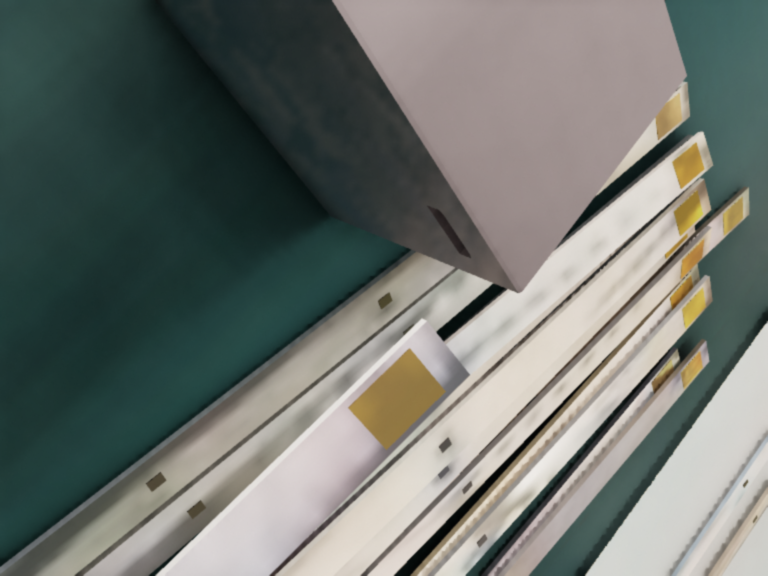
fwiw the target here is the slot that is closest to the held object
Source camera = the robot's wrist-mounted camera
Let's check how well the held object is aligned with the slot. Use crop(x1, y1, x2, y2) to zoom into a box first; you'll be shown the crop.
crop(310, 140, 730, 560)
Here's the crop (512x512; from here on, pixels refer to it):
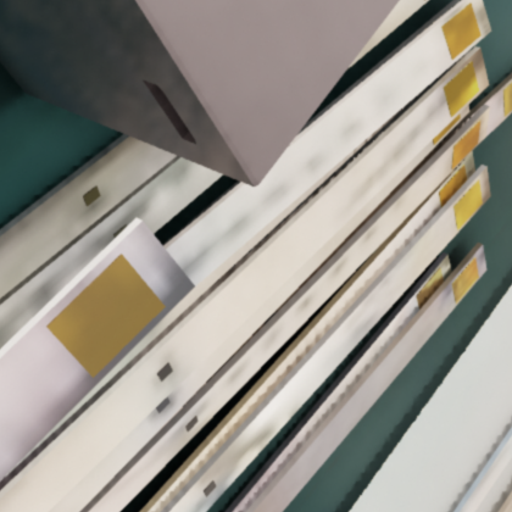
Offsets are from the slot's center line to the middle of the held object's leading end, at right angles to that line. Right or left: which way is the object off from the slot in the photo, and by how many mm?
Right, 8.2 mm
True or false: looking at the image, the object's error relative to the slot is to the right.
True
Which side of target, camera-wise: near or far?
Near.
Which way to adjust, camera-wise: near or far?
Far.
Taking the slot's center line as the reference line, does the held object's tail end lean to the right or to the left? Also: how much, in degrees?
8° left
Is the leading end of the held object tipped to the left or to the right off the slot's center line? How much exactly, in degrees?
8° right
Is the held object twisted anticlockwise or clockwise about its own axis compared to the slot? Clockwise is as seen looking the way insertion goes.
Anticlockwise
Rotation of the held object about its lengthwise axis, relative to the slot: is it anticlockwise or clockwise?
Anticlockwise
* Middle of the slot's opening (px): [171, 113]
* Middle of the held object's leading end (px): [166, 252]
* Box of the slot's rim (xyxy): [142, 79, 198, 145]
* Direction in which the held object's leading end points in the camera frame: [0.72, -0.68, 0.17]
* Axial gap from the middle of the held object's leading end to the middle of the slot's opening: 13.9 mm
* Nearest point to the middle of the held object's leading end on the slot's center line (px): [90, 213]
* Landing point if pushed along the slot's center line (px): [251, 142]
